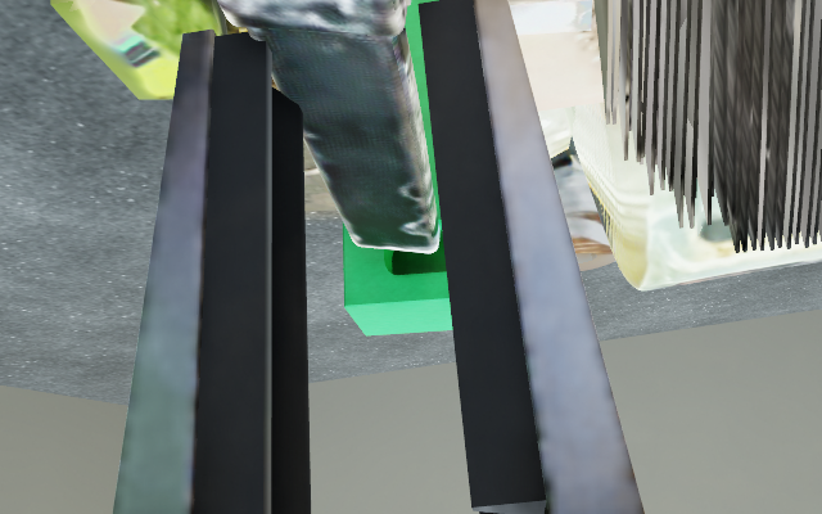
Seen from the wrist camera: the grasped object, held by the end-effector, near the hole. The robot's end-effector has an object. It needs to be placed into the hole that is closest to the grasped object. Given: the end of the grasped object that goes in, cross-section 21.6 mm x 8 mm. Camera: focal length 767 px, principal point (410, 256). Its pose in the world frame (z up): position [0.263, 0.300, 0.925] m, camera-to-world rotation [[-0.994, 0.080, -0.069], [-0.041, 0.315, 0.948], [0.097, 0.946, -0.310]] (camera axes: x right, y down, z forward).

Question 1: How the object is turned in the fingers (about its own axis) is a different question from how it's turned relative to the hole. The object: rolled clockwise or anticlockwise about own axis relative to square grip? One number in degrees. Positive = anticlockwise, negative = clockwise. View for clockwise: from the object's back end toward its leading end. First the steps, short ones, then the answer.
Across its leading end, its midline runs from (356, 234) to (439, 242)
Square in the fingers, that would run from (355, 243) to (439, 232)
So it's rolled about 13° clockwise
Answer: -13
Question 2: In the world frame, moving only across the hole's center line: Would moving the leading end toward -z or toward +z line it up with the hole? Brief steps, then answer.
Move to the right ≈ 9.2 mm, along [-0.98, -0.14, -0.16]
Move further from the camera ≈ -3.9 mm, along [0.16, 0.02, -0.99]
z: 9.2 × -0.16 + -3.9 × -0.99 = 2.4 mm
Answer: +z
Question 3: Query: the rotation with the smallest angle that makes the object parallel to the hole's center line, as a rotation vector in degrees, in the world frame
[-1, 0, 0]
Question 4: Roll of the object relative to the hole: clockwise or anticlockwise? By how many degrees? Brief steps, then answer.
Across its leading end, its midline runs from (356, 234) to (439, 242)
Matched to the hole, that would run from (355, 241) to (440, 234)
So it's rolled about 10° clockwise
Answer: 10° clockwise
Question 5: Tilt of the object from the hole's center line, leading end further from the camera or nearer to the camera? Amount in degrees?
1° nearer
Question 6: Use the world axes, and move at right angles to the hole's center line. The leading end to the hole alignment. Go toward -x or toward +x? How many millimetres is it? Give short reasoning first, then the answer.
Move to the right ≈ 9.2 mm, along [-0.98, -0.14, -0.16]
Move further from the camera ≈ -3.9 mm, along [0.16, 0.02, -0.99]
x: 9.2 × -0.98 + -3.9 × 0.16 = -9.6 mm
Answer: 9.6 mm -x
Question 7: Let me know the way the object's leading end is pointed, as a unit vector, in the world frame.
[-0.14, 0.99, 0.02]
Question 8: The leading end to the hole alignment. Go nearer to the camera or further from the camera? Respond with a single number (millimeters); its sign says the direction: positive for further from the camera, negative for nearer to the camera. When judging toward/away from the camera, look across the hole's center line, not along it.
-3.9
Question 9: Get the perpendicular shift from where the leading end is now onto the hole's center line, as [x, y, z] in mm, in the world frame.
[-9.6, -1.4, 2.4]
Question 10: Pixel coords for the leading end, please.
(397, 238)
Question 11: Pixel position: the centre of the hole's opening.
(438, 245)
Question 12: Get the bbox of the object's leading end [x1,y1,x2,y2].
[355, 221, 439, 255]
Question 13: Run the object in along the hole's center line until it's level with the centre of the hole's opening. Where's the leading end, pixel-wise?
(398, 241)
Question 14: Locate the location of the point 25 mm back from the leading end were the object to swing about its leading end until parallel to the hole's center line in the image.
(384, 200)
